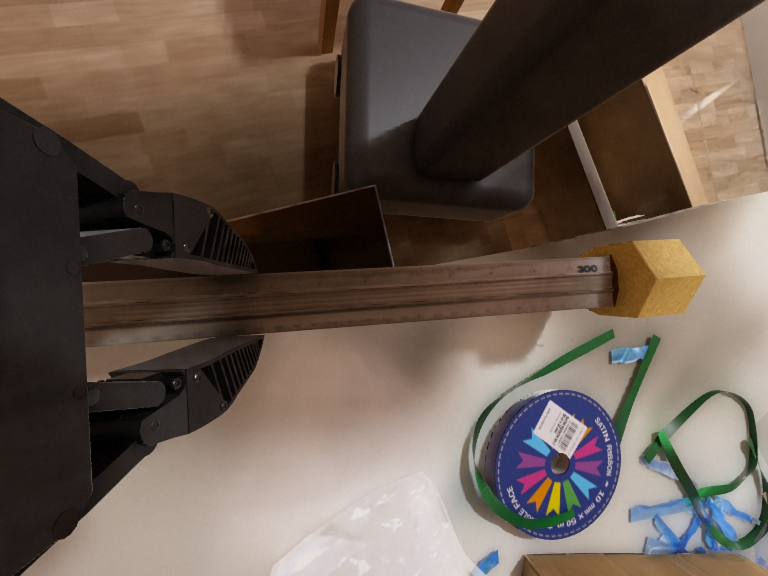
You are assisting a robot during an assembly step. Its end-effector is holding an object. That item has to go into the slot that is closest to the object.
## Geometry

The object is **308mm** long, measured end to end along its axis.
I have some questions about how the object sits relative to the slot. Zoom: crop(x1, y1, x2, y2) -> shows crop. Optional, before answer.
crop(400, 190, 630, 420)
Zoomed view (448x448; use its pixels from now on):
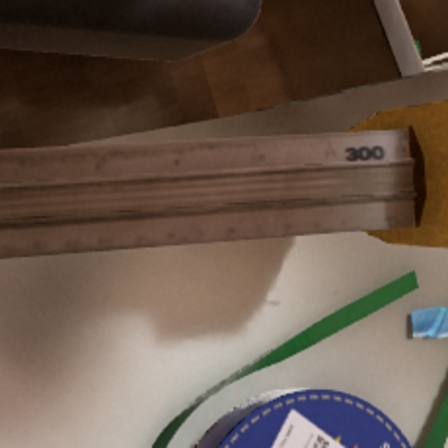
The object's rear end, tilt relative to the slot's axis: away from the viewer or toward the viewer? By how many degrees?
away, 3.9°
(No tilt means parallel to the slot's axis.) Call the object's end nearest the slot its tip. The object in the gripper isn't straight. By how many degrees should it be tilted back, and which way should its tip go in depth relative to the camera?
3.9°, tip away from the camera
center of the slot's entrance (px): (418, 176)
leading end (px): (411, 178)
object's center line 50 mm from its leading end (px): (271, 187)
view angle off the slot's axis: 42.7°
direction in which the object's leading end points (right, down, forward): [0.98, -0.06, 0.17]
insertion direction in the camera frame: [0.97, -0.07, 0.24]
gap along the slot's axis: 3.3 mm
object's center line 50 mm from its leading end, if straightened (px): (278, 188)
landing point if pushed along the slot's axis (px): (419, 177)
